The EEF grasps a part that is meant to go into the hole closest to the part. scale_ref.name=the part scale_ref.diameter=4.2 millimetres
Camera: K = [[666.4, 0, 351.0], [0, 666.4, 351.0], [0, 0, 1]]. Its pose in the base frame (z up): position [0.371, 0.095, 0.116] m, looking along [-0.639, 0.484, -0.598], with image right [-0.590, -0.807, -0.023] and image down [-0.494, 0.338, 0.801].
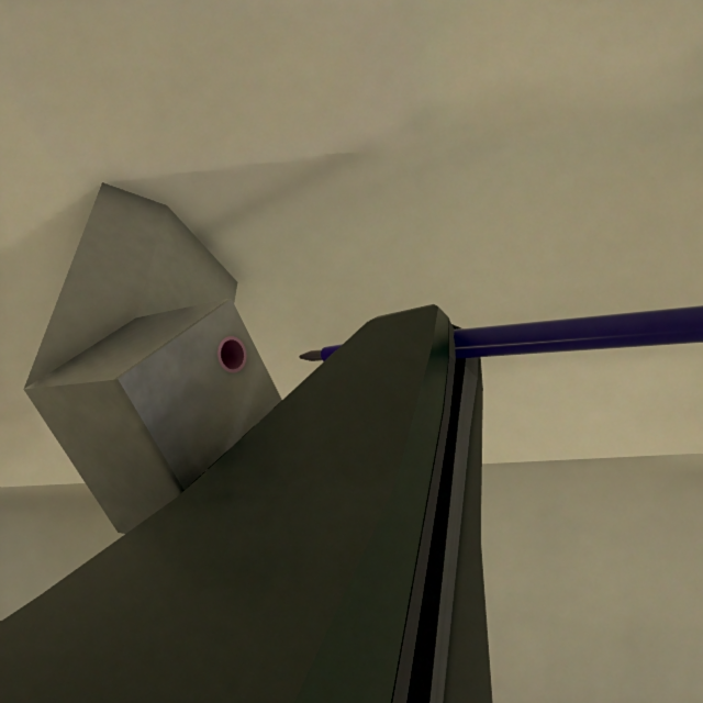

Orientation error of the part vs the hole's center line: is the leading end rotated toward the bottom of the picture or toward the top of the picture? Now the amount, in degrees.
1.2° up
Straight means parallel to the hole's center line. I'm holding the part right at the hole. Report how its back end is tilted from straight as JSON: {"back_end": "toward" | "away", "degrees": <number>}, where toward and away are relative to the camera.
{"back_end": "away", "degrees": 1.8}
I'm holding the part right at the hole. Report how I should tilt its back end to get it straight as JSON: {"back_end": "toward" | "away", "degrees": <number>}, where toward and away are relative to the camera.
{"back_end": "toward", "degrees": 1.8}
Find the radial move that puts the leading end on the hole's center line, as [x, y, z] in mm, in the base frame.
[6.2, 0.6, 2.1]
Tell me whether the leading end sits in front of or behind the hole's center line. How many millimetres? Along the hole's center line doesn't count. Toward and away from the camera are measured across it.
6.3 mm behind
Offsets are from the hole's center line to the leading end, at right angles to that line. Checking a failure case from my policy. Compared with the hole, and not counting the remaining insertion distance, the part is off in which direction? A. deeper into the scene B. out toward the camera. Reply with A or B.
A
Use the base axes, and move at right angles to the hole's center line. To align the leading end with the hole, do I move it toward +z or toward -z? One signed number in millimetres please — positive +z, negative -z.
2.1
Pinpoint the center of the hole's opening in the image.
(232, 354)
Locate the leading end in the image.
(300, 356)
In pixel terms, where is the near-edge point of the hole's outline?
(220, 355)
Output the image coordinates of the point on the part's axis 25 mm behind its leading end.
(430, 346)
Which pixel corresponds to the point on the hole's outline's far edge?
(243, 353)
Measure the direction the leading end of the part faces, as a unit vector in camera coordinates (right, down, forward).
[-0.79, 0.07, 0.62]
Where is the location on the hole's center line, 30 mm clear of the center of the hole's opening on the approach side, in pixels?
(373, 337)
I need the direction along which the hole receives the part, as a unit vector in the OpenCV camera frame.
[-0.76, 0.08, 0.64]
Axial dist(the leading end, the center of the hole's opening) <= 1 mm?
no
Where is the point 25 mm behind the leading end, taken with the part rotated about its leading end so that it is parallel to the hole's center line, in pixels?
(427, 342)
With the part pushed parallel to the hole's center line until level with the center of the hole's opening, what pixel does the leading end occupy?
(261, 361)
